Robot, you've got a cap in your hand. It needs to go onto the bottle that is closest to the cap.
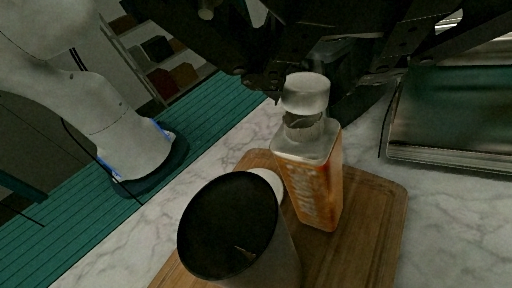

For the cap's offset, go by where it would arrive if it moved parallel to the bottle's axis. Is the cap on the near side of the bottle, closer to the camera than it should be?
No
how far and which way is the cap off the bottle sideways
4 mm right
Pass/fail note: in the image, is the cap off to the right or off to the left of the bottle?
Off to the right
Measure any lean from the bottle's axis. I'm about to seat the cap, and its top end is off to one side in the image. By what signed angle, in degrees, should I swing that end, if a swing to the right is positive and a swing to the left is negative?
-14.1°
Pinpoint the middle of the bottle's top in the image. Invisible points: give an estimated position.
(301, 115)
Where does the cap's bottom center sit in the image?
(303, 102)
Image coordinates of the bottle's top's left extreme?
(281, 119)
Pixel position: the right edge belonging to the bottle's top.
(322, 111)
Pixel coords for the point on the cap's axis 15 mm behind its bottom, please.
(305, 87)
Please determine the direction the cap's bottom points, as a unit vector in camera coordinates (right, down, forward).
[0.06, 0.74, 0.67]
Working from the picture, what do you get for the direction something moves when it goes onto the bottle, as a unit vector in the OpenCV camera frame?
[0.30, 0.68, 0.67]
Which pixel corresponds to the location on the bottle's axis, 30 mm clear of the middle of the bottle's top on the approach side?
(295, 87)
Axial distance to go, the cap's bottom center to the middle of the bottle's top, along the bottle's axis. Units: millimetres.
9 mm
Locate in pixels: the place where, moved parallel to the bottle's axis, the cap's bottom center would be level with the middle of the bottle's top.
(305, 110)
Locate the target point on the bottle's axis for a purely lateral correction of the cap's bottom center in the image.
(300, 108)
